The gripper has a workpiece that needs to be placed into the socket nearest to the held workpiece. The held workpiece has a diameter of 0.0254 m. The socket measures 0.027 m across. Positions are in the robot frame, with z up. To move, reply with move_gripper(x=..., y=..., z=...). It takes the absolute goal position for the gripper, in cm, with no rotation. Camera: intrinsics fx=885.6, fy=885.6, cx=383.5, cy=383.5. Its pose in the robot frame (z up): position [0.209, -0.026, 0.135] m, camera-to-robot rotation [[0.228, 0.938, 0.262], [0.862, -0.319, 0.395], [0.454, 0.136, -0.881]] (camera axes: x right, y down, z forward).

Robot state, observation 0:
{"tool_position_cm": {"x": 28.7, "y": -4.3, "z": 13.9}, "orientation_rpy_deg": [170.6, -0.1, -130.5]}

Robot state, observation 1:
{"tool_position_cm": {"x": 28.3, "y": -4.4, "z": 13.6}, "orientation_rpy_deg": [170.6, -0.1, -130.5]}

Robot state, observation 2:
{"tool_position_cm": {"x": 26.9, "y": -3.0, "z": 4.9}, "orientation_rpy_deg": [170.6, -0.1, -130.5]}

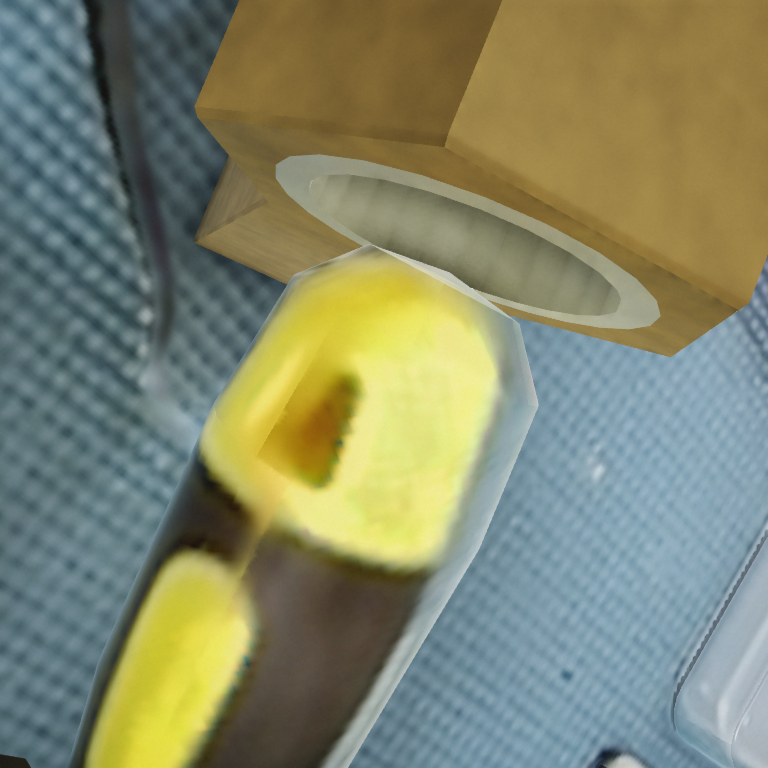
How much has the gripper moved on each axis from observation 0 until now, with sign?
{"x": -1.8, "y": 1.3, "z": -9.0}
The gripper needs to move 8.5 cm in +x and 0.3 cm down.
move_gripper(x=35.4, y=-3.0, z=4.6)
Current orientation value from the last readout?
[170.6, -0.1, -130.5]
